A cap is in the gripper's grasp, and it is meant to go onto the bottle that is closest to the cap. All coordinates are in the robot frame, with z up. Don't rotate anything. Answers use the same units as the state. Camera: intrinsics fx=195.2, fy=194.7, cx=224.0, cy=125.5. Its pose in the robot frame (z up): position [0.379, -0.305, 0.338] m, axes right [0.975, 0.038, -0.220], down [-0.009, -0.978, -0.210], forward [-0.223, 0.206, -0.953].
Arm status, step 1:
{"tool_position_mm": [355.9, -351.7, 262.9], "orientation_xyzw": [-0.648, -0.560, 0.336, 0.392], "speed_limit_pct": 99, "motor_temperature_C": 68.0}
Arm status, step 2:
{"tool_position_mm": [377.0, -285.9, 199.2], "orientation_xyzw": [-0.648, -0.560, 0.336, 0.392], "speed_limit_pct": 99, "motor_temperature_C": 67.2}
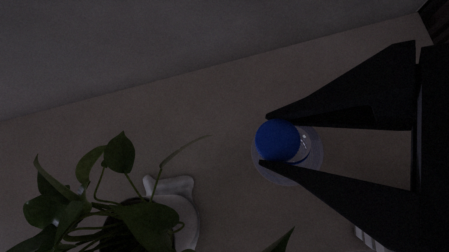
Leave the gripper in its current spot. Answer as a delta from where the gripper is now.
[0.0, 0.0, 0.0]
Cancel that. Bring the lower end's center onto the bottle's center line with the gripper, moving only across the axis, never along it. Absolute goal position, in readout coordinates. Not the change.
[387.5, -286.1, 199.2]
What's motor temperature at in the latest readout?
67.2 C
